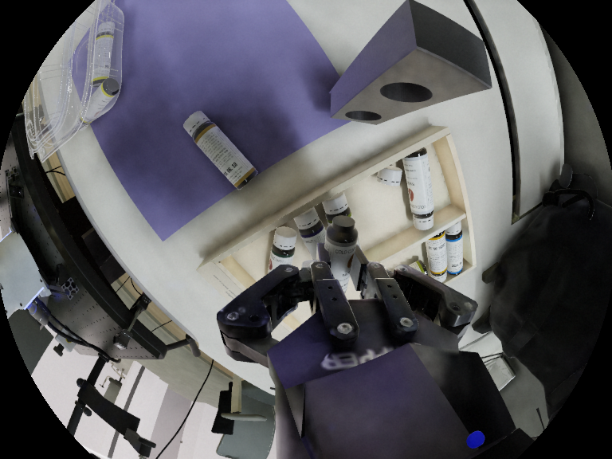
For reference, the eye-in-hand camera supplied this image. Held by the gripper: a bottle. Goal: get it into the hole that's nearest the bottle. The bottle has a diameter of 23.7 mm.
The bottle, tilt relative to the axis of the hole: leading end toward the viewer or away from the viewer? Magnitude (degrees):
toward, 16°
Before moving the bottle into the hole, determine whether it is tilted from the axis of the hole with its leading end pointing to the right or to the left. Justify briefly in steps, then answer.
Leading end at (343, 220)
50 mm back along its center line: (336, 273)
If it were straight, that would be at (337, 283)
The difference has a component of 2.9 px to the left
At about 1.24 px/mm, that's 2.9 / 1.24 = 2.3 mm
Its back end leans asin(2.3 / 50) = 3° that way, so its leading end points to the right
Answer: right
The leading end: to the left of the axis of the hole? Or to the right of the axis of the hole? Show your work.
Leading end at (343, 220), hole at (363, 116)
Gap along the axis ≈ 73.4 mm
Pushed straight in, it lands at (350, 115)
Its miss has a component of 12.7 px to the left
Scale that way ≈ 1.48 px/mm
Offset = 12.7 / 1.48 = 8.6 mm
Answer: left
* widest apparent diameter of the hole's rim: 36 px
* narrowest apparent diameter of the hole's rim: 10 px
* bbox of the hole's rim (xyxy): [345, 110, 381, 120]
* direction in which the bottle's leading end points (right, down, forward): [0.03, -0.85, -0.53]
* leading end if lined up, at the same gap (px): (356, 222)
